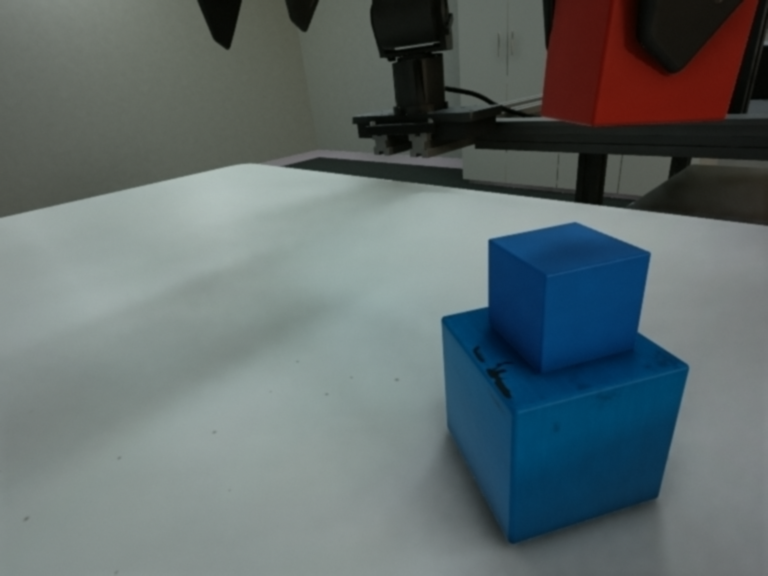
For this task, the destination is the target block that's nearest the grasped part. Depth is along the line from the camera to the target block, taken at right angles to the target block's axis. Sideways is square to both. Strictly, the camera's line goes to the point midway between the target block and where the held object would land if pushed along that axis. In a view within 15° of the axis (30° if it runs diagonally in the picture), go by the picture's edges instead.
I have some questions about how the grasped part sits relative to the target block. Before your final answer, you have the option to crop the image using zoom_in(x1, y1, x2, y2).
zoom_in(318, 0, 768, 450)
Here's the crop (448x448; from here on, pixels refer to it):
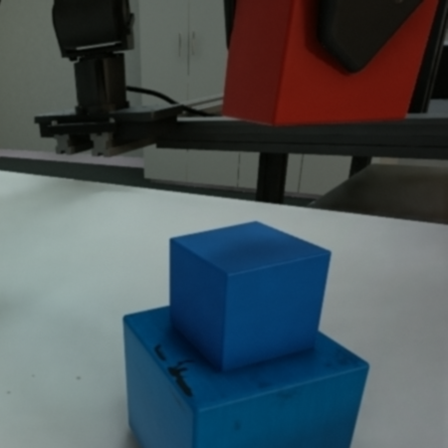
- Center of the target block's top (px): (243, 243)
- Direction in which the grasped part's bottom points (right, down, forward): [0.04, 0.90, 0.43]
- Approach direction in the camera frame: [0.11, 0.89, 0.44]
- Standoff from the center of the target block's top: 30.2 mm
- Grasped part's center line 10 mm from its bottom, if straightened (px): (308, 71)
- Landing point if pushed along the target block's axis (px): (288, 236)
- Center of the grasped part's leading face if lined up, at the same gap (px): (252, 124)
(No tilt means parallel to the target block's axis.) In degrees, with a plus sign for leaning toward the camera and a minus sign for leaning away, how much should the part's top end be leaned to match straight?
+2.2°
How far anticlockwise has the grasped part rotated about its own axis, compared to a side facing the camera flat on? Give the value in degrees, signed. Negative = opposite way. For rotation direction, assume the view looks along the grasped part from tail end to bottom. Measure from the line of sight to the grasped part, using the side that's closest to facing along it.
30.5
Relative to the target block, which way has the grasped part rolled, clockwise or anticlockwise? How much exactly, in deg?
11.2° clockwise
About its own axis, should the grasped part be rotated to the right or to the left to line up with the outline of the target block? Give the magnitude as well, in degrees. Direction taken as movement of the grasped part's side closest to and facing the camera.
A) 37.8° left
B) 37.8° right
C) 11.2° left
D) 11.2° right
D
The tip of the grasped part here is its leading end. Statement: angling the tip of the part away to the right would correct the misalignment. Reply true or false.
true
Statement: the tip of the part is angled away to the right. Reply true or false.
false
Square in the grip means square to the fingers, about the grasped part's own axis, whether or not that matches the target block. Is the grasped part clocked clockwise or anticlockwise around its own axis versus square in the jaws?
Clockwise
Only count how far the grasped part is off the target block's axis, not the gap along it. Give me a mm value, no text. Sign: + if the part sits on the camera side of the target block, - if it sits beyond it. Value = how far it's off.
-6.1
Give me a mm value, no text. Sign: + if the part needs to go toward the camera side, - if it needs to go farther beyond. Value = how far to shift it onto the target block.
6.1
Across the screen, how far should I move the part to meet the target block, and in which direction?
10.7 mm to the left
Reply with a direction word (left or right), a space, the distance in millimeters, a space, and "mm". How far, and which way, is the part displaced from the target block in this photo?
right 10.7 mm
